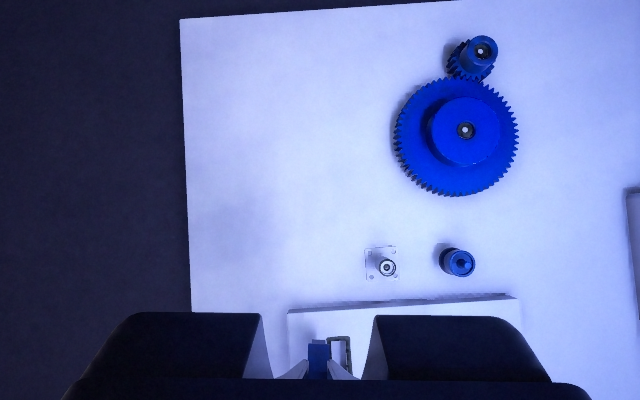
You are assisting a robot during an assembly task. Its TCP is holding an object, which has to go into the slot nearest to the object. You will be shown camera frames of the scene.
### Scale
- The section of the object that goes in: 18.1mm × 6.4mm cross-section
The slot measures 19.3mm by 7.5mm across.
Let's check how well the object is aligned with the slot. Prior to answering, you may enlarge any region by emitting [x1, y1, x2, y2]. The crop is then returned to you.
[280, 300, 380, 400]
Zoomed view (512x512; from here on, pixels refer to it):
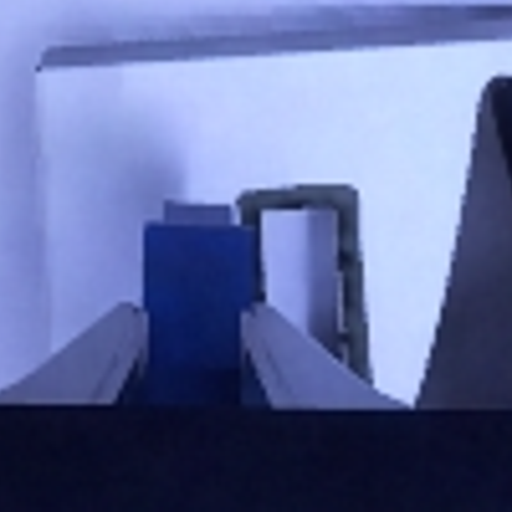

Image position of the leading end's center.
[194, 305]

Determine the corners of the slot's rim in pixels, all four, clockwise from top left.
[259, 210], [336, 206], [350, 410], [272, 415]

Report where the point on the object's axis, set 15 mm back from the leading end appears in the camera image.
[194, 373]

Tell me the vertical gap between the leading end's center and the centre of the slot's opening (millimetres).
12

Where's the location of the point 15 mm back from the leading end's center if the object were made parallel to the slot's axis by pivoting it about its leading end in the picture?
[191, 373]

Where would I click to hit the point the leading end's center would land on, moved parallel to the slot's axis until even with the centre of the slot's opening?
[196, 258]

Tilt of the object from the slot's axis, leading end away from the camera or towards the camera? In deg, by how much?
0°

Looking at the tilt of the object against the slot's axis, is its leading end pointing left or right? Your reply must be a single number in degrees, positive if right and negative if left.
-1

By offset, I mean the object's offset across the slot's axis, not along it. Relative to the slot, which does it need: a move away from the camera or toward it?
away

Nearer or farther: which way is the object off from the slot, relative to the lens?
Nearer

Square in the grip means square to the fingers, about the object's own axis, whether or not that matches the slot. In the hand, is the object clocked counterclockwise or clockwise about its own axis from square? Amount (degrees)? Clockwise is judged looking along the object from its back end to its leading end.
1° clockwise

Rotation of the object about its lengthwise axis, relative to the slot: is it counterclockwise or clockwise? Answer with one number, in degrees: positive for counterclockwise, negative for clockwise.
-6
